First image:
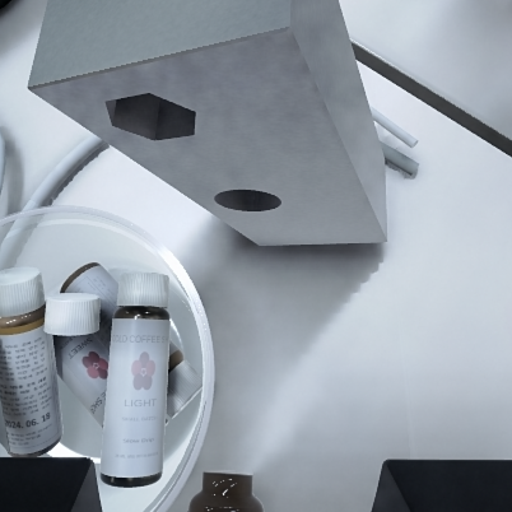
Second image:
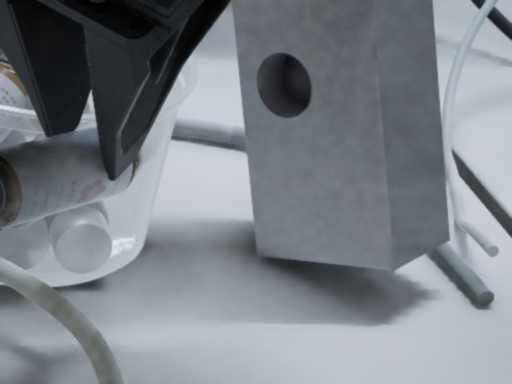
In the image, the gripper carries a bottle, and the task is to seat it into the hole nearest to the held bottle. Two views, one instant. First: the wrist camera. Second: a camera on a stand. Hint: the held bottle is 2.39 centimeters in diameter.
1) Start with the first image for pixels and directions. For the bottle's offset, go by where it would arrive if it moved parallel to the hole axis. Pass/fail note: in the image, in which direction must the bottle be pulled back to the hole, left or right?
Right
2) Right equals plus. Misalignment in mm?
-0.6 mm
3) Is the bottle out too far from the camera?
Yes
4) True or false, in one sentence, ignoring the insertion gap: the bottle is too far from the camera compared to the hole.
True, it is too far from the camera.
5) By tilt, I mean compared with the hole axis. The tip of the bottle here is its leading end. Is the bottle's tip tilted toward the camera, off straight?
No.
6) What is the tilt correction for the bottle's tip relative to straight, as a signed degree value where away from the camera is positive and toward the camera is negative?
-5°
